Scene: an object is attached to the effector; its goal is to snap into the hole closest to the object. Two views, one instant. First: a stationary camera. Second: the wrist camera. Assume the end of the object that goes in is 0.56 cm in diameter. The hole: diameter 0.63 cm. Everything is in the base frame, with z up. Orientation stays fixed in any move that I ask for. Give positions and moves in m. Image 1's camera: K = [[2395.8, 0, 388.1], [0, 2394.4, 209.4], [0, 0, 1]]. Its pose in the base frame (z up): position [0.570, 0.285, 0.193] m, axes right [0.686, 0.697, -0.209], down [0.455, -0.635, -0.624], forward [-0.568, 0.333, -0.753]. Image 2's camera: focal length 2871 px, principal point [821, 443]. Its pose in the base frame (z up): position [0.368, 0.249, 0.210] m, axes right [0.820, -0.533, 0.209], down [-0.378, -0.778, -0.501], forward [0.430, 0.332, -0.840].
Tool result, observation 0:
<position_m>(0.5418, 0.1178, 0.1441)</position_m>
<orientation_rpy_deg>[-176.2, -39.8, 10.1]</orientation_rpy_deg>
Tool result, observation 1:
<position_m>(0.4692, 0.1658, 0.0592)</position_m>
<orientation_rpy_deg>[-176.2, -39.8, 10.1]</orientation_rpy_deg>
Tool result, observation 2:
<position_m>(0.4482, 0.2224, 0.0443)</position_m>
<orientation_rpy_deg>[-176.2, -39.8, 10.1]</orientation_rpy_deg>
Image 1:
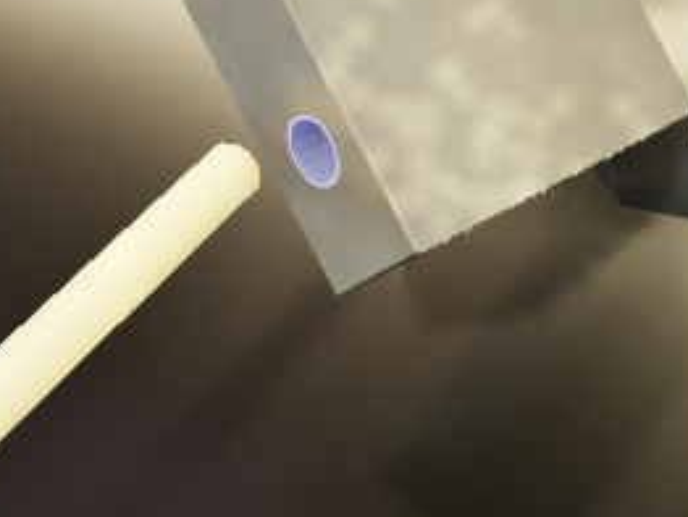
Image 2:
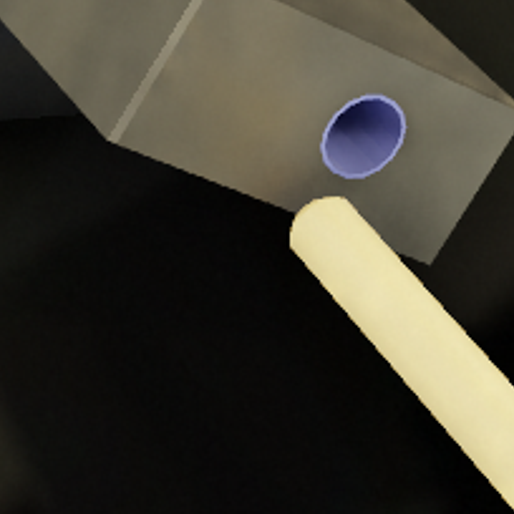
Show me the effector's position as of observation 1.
(0.4692, 0.1658, 0.0592)
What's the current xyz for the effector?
(0.4482, 0.2224, 0.0443)
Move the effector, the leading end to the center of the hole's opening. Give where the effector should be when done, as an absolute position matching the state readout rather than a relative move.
(0.4543, 0.2261, 0.0461)
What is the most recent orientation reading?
[-176.2, -39.8, 10.1]
